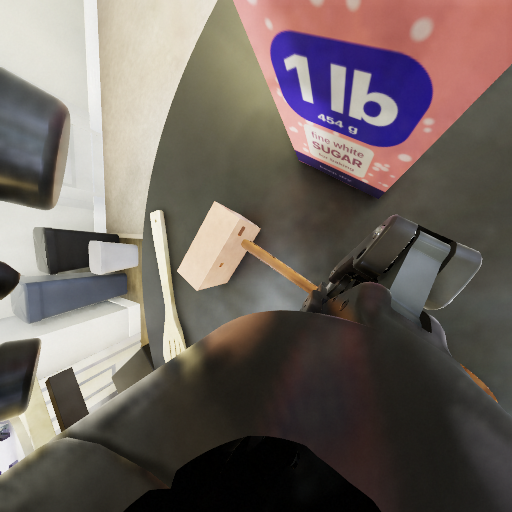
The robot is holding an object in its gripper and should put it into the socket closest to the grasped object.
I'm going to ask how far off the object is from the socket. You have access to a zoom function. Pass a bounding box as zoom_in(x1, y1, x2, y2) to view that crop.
zoom_in(200, 190, 300, 290)
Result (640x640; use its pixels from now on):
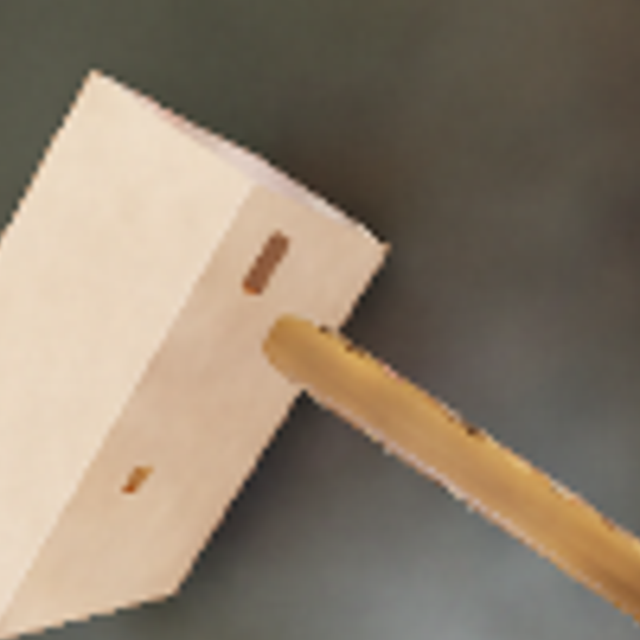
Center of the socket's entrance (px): (266, 264)
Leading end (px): (275, 330)
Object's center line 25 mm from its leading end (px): (396, 413)
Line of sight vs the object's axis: 69°
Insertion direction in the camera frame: [-0.76, -0.57, 0.31]
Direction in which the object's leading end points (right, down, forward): [-0.79, -0.56, 0.25]
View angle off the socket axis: 63°
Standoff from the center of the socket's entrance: 10 mm
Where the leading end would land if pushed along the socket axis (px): (233, 299)
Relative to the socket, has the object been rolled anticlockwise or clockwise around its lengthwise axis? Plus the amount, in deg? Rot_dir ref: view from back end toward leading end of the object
Unclear from this view: somewhere between 31° clockwise and 17° anticlockwise. I'd look again from closer, or from another side.
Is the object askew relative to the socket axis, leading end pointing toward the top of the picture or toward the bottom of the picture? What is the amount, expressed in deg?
2° down
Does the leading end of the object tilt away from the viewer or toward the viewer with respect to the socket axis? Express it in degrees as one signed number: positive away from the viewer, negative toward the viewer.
-4
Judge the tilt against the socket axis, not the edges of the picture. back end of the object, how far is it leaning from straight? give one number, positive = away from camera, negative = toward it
+4°
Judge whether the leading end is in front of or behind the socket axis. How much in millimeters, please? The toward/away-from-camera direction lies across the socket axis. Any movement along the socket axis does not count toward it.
Unclear from this view: somewhere between 10 mm in front and 0 mm. A closer look or another angle would help.
